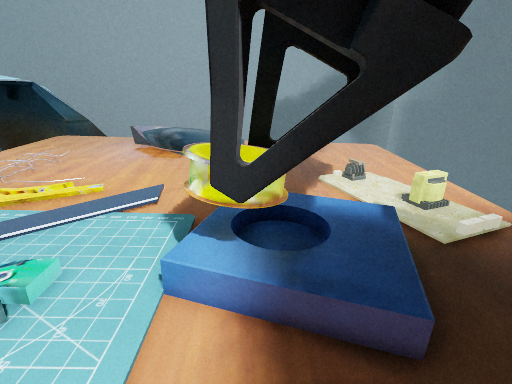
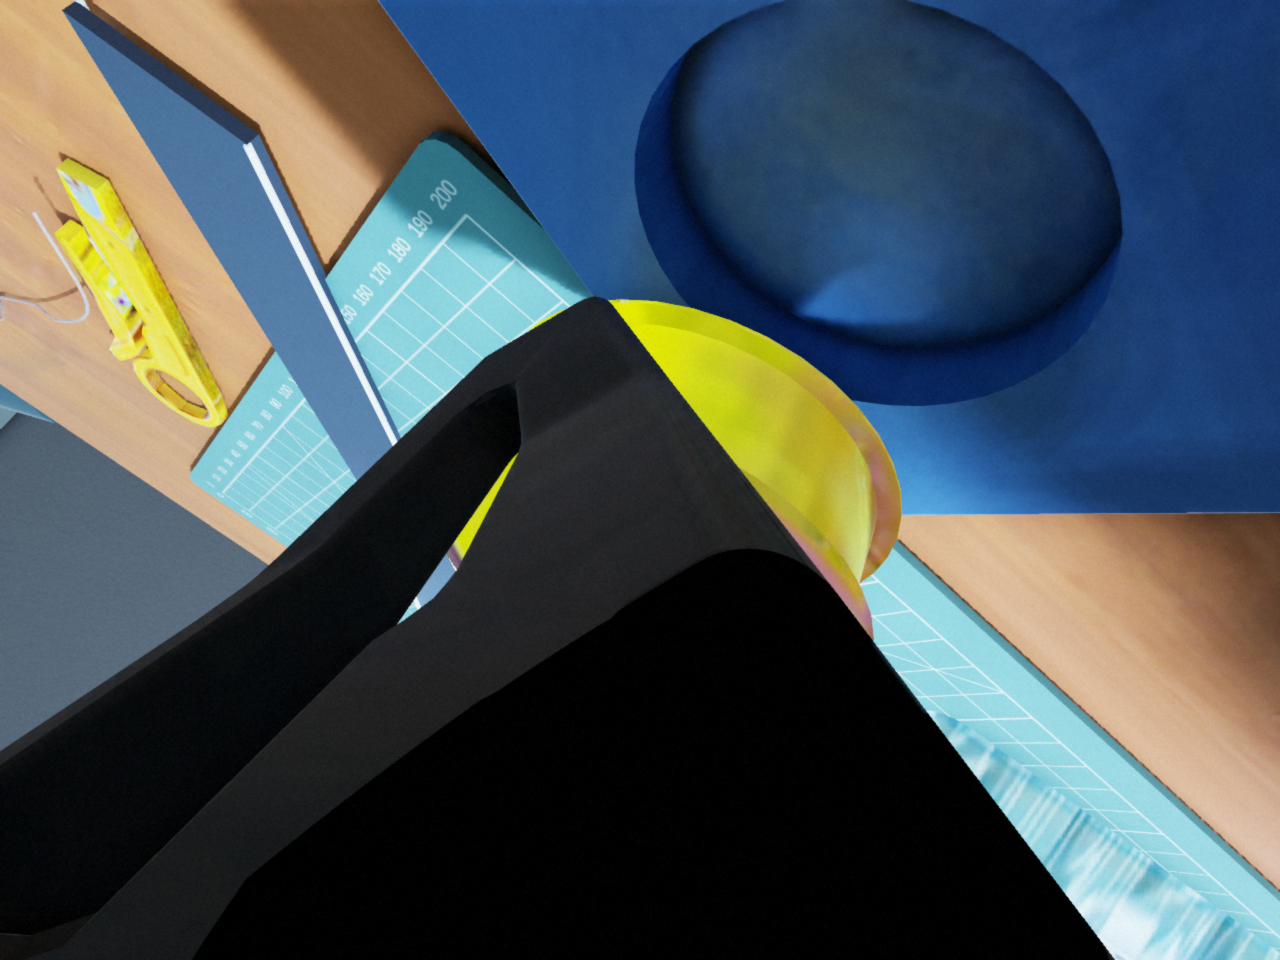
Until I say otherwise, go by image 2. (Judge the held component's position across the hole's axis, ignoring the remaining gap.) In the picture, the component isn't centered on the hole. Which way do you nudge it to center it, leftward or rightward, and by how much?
Rightward, 4.9 mm
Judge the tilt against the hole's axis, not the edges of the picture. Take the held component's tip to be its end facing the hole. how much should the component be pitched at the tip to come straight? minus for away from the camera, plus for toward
+5°
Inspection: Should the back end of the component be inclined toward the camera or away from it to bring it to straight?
The back end should be inclined 5° away from the camera.
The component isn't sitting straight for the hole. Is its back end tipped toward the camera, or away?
Toward
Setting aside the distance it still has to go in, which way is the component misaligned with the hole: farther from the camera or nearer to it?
Farther
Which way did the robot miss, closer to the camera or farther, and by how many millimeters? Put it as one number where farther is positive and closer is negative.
+22.4 mm
